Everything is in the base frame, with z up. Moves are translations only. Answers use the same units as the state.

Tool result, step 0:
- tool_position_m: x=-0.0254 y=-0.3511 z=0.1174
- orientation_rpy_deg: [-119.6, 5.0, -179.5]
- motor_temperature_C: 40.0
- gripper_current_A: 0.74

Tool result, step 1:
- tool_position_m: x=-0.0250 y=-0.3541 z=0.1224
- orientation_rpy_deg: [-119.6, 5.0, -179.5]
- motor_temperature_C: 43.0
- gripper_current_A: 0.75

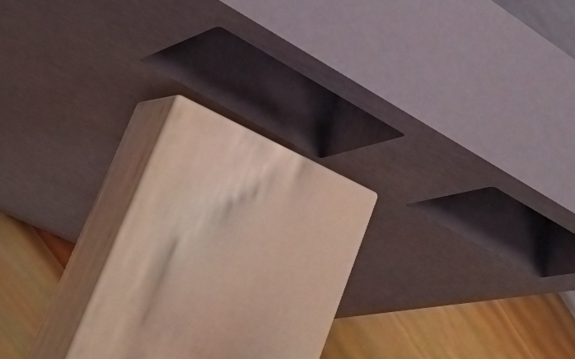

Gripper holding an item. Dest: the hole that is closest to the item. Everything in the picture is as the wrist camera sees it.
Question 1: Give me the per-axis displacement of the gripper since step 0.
x=0.0004 y=-0.0030 z=0.0050

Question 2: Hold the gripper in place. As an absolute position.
x=-0.0250 y=-0.3541 z=0.1224

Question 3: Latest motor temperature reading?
43.0 C
